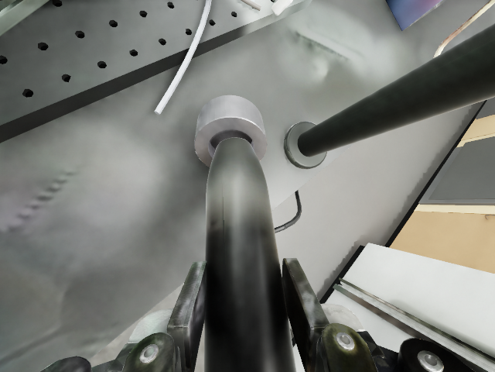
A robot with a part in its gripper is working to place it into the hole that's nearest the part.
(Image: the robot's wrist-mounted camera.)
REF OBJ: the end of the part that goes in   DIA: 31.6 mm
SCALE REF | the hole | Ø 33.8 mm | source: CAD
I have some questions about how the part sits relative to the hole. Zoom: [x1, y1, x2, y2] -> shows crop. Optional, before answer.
[80, 72, 380, 372]
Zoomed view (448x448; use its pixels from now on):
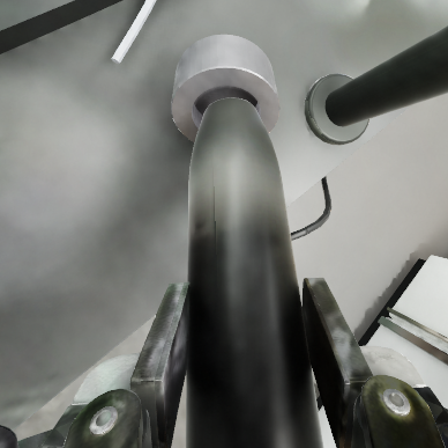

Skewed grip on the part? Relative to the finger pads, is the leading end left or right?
left

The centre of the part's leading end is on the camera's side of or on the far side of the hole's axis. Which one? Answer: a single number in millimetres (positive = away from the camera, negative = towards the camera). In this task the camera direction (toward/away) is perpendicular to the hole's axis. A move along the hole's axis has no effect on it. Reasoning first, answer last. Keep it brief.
Leading end at x=230, y=113, hole at x=226, y=115
Gap along the axis ≈ 2.7 mm
Pushed straight in, it lands at x=230, y=109
Its miss has a component of 5.4 px towards the camera
Scale that way ≈ 1.59 px/mm
Offset = 5.4 / 1.59 = 3.4 mm
Answer: -3.4

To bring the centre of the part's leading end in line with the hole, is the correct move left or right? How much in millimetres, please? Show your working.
Leading end at x=230, y=113, hole at x=226, y=115
Gap along the axis ≈ 2.7 mm
Pushed straight in, it lands at x=230, y=109
Its miss has a component of 4.1 px right
Scale that way ≈ 2.06 px/mm
Offset = 4.1 / 2.06 = 2.0 mm
Answer: 2.0 mm left

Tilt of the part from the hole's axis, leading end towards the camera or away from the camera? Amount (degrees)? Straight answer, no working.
11° towards

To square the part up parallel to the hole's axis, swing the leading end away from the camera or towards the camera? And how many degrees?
11° away

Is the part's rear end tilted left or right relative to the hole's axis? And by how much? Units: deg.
1° right

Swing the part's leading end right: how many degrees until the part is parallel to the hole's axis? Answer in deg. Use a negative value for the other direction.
1
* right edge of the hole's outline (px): x=260, y=114
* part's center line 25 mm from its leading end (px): x=233, y=159
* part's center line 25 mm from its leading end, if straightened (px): x=232, y=153
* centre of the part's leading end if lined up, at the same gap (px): x=226, y=118
